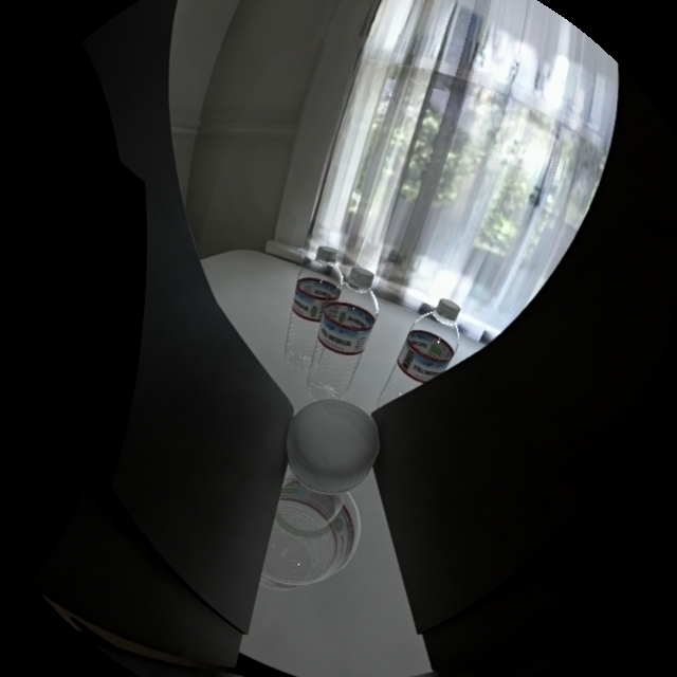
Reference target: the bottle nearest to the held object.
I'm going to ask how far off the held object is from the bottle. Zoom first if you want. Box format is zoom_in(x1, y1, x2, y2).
zoom_in(230, 400, 400, 570)
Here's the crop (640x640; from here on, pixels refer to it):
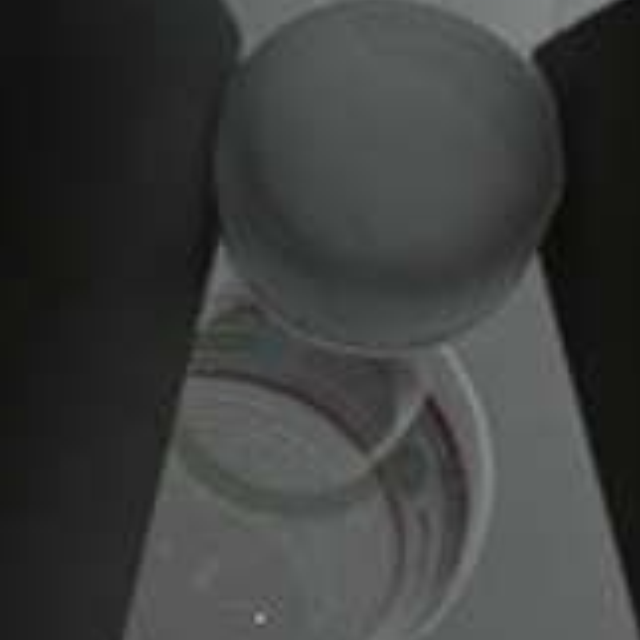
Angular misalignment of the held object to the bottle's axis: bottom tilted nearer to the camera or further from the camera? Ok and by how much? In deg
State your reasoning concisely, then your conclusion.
If it were straight, the held object would be seen about 34° from end-on
It's seen about 26° from end-on
Its tail end leans 34 - 26 = 8° nearer to the camera, so its bottom points further from the camera
Final answer: further, 8°
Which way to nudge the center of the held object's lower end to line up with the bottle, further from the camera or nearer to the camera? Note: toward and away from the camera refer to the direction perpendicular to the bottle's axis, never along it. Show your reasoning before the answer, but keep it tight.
Bottom at x=379, y=207, bottle at x=290, y=389
Gap along the axis ≈ 29.9 mm
Pushed straight on, it lands at x=317, y=337
Its miss has a component of 58.8 px further from the camera
Scale that way ≈ 7.91 px/mm
Offset = 58.8 / 7.91 = 7.4 mm
Final answer: nearer
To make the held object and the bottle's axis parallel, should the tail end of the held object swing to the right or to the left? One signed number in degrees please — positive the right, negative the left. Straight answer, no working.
6
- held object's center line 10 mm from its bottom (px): x=388, y=155
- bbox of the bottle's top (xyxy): [151, 273, 424, 516]
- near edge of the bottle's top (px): x=234, y=503
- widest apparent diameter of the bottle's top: 274 px
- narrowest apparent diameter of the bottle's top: 239 px
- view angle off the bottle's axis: 23°
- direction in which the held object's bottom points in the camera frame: [-0.10, 0.76, 0.64]
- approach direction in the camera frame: [-0.25, 0.81, 0.53]
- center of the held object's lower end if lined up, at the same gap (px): x=347, y=270
